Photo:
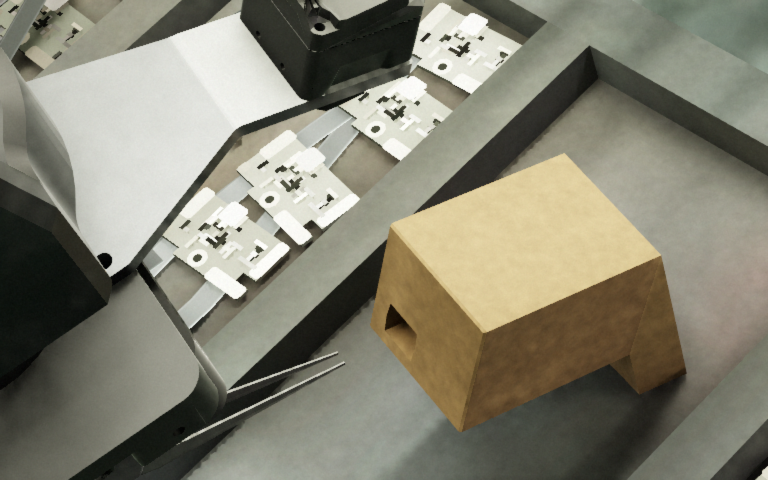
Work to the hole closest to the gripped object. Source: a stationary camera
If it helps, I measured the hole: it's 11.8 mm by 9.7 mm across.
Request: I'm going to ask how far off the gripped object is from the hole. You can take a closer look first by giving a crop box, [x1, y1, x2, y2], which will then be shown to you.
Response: [210, 220, 470, 480]
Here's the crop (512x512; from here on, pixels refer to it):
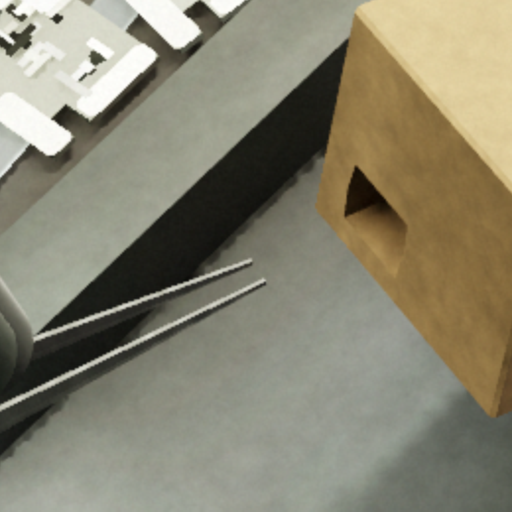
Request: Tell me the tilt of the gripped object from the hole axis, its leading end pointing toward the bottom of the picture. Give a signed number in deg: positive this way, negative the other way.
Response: -1
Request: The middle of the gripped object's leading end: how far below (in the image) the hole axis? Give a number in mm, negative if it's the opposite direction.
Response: 0
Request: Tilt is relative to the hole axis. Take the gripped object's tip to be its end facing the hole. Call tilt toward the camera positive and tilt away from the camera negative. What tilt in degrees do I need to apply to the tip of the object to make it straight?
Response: -5°
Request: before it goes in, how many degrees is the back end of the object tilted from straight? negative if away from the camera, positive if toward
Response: -5°
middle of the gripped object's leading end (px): [258, 271]
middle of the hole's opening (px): [375, 221]
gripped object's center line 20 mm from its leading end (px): [112, 338]
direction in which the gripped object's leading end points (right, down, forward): [0.84, -0.37, 0.40]
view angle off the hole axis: 62°
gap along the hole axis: 17 mm
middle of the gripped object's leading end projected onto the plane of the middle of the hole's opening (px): [375, 221]
